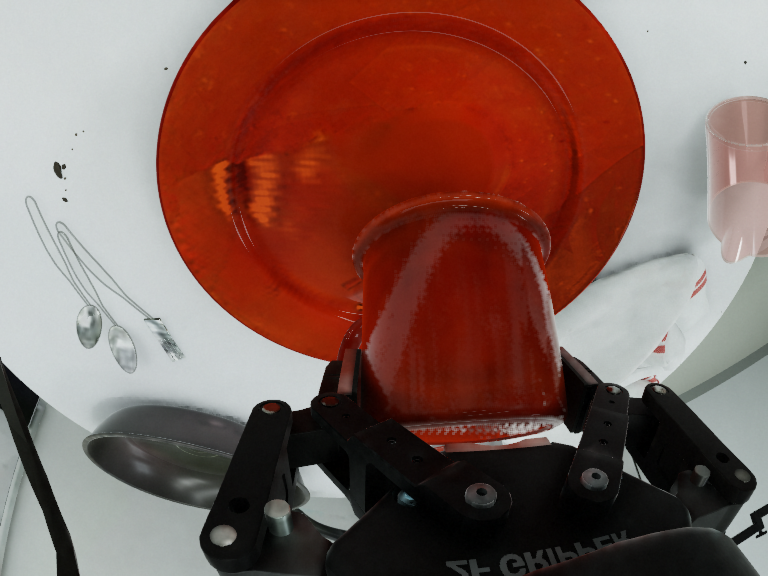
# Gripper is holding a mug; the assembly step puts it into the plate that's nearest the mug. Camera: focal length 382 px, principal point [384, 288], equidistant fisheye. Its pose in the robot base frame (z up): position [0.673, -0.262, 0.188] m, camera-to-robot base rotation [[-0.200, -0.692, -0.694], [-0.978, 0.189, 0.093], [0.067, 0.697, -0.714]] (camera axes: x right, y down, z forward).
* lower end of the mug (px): [452, 256]
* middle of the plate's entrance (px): [396, 210]
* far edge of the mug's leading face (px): [461, 300]
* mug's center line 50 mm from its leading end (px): [460, 360]
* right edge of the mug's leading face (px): [548, 246]
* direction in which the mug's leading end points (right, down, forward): [0.01, -0.88, 0.48]
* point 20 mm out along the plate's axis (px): [400, 234]
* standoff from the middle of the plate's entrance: 25 mm
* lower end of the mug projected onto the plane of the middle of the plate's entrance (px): [442, 225]
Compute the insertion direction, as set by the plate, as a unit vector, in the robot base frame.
[0.00, 0.00, -1.00]
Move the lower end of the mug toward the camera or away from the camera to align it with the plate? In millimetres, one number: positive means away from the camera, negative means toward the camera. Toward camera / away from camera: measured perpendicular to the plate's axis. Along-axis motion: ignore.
-16
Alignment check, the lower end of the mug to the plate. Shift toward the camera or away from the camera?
toward
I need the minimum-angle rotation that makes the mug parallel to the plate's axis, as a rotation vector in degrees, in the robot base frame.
[8, 16, 0]
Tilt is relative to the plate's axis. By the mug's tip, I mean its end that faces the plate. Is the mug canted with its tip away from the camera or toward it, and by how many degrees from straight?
Tip toward the camera, 16°
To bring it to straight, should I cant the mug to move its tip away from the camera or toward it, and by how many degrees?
Tip away from the camera, 16°
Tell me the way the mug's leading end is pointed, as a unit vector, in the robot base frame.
[0.27, -0.13, -0.95]
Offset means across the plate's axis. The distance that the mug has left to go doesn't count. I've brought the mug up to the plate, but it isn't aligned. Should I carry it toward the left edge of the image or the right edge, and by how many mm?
The left edge, 21 mm
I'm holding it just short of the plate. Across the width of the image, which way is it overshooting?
To the right.
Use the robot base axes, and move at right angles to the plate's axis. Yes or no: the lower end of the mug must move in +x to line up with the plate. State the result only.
yes
